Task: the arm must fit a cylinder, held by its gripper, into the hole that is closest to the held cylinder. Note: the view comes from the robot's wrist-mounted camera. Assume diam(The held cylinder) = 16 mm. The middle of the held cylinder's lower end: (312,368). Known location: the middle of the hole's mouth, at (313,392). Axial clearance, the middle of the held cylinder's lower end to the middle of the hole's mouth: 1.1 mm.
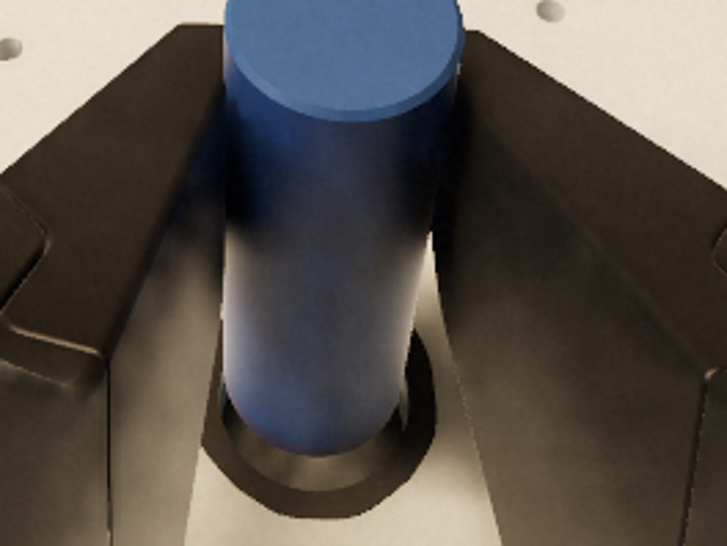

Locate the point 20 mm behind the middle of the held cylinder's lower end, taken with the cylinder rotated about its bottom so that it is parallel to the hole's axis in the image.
(315,249)
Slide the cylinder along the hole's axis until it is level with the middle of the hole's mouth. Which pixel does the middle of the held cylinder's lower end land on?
(311,374)
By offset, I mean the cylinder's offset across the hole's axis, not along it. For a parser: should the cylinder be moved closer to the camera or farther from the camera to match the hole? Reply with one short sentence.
It should be moved closer to the camera.
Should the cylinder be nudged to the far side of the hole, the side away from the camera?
No
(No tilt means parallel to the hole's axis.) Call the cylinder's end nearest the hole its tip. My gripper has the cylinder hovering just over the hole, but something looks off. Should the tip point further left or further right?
Further right.
